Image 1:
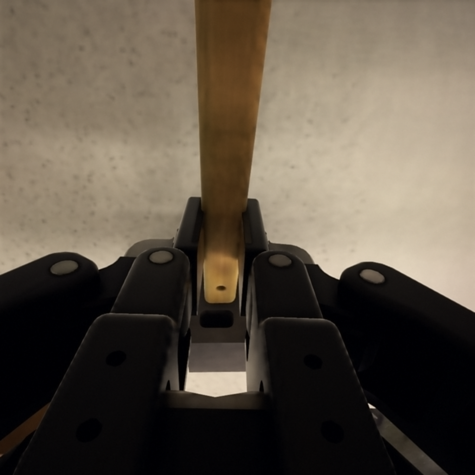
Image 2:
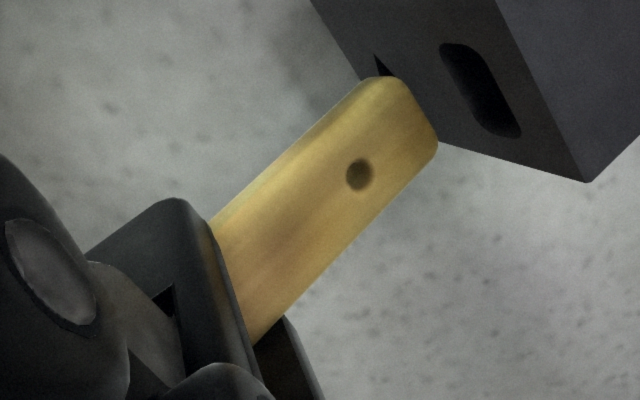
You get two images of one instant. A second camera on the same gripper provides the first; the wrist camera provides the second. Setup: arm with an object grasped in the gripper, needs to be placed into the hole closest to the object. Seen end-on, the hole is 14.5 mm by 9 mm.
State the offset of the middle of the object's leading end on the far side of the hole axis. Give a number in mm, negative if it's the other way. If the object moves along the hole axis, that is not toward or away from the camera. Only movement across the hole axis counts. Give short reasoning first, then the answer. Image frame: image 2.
Image 2: leading end at [410, 107], hole at [479, 92]
Image 1: leading end at [219, 297], hole at [216, 318]
Let g be the gap along the axis, d the offset away from image 2's camera, and s the offset downward in image 2
s ≈ -4.4 mm
In image 2 it looks 7.6 mm out along the axis: 0.9 g + 0.43 d + 0.01 s = 7.6
In image 1 it looks 1.3 mm across the axis (right is positive): -0.46 d - 0.89 s = 1.3
Solving: g = 5.8 mm, d = 5.7 mm
=> 5.7
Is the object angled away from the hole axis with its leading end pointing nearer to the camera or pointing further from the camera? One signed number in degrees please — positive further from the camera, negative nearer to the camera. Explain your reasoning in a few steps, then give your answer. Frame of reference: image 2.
Leading end at [410, 107]
20 mm back along its center line: [303, 211]
If it were straight, that would be at [295, 209]
The difference has a component of 3.0 px nearer to the camera
At about 1.22 px/mm, that's 3.0 / 1.22 = 2.5 mm
Its back end leans asin(2.5 / 20) = 7° that way, so its leading end points further from the camera
=> 7
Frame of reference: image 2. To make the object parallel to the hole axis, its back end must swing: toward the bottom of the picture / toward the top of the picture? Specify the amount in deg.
up, 3 deg
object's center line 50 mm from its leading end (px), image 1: [223, 214]
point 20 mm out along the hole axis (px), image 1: [216, 288]
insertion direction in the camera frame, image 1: [-0.04, 0.76, 0.65]
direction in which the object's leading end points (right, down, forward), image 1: [-0.06, 0.66, 0.75]
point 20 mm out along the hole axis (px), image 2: [361, 198]
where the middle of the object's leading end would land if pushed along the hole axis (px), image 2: [442, 79]
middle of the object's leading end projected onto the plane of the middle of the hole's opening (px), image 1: [219, 305]
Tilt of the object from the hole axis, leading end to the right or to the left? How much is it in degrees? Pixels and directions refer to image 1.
left, 1 deg
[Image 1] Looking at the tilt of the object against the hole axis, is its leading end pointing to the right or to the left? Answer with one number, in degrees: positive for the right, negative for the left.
-1
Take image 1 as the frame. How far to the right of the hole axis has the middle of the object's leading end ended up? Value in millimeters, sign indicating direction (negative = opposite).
1.3
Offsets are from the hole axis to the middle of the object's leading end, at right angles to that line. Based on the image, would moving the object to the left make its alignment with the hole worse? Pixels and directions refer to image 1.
No
